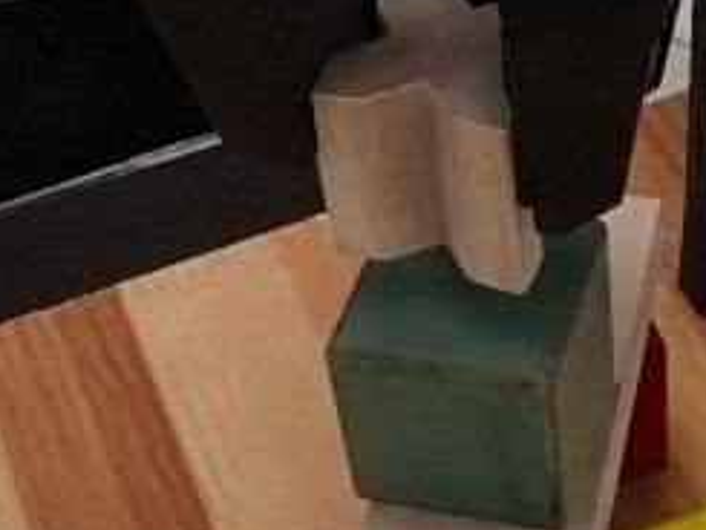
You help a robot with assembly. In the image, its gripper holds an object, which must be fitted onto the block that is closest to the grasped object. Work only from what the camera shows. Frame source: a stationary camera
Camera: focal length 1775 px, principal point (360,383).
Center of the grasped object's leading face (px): (468,207)
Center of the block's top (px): (467,282)
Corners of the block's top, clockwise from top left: (392,188), (610,215), (552,388), (318,352)
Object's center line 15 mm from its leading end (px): (457,110)
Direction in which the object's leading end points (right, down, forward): [0.13, 0.67, 0.73]
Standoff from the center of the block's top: 9.8 mm
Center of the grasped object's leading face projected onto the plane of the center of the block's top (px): (475,265)
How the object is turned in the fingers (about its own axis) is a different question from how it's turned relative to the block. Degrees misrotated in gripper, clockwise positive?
+8°
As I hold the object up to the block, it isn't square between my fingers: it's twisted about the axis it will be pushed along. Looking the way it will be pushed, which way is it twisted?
Clockwise
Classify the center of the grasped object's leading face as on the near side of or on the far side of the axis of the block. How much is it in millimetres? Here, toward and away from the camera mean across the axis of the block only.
2.8 mm to the far side
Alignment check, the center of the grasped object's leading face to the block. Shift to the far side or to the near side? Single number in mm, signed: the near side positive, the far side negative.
+2.8
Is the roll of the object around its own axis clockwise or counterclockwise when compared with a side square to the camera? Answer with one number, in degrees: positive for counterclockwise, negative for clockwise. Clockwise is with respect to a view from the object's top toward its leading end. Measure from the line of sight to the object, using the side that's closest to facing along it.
-29
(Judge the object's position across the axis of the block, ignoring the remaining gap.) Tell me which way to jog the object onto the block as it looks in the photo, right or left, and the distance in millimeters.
Left, 1.2 millimeters
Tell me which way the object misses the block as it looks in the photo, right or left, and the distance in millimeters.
Right, 1.2 millimeters
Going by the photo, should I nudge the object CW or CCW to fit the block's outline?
Nudge it 8° CCW.
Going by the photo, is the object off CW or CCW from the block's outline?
It's off 8° CW.
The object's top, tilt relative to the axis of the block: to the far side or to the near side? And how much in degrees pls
0°
